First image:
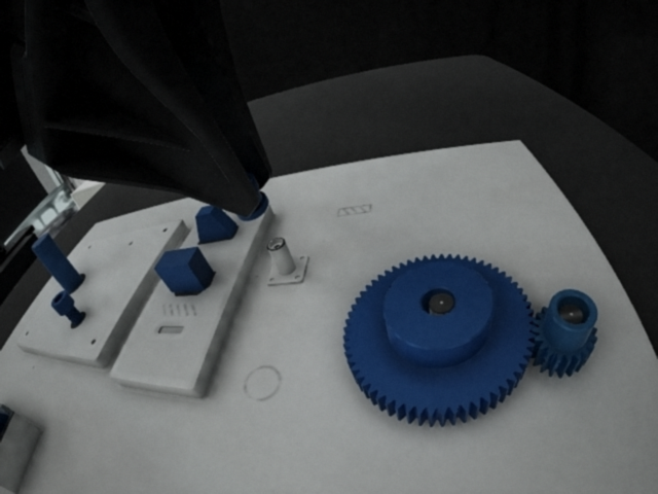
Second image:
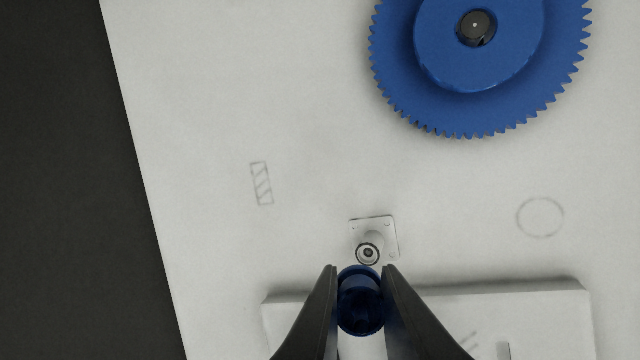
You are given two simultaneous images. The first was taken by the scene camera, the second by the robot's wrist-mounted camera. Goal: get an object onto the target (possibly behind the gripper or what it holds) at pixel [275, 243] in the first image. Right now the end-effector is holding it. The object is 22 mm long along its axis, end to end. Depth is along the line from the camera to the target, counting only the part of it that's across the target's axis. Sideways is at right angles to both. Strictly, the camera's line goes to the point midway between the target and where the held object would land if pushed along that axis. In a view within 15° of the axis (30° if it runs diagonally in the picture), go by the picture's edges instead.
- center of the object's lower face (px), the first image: (253,208)
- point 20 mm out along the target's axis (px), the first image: (258,205)
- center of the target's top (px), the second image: (367,254)
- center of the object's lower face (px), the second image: (358,287)
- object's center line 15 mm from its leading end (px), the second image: (360,312)
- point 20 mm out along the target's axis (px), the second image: (356,279)
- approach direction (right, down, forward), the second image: [0.28, -0.16, 0.95]
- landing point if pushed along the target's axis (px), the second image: (368,262)
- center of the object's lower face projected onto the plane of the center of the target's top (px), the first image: (269,243)

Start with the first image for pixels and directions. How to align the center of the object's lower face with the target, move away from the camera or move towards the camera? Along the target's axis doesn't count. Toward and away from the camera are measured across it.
towards

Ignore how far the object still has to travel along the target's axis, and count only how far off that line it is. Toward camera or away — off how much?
1.5 mm away from the camera.

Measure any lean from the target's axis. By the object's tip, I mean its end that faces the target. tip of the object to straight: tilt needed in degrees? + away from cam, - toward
-11°

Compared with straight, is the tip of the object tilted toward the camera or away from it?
The tip is tilted 11° away from the camera.

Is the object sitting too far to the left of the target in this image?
Yes

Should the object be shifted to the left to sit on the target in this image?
No

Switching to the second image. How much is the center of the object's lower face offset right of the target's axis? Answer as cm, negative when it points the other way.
0.13

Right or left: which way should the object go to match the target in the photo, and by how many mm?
Left, 1.3 mm
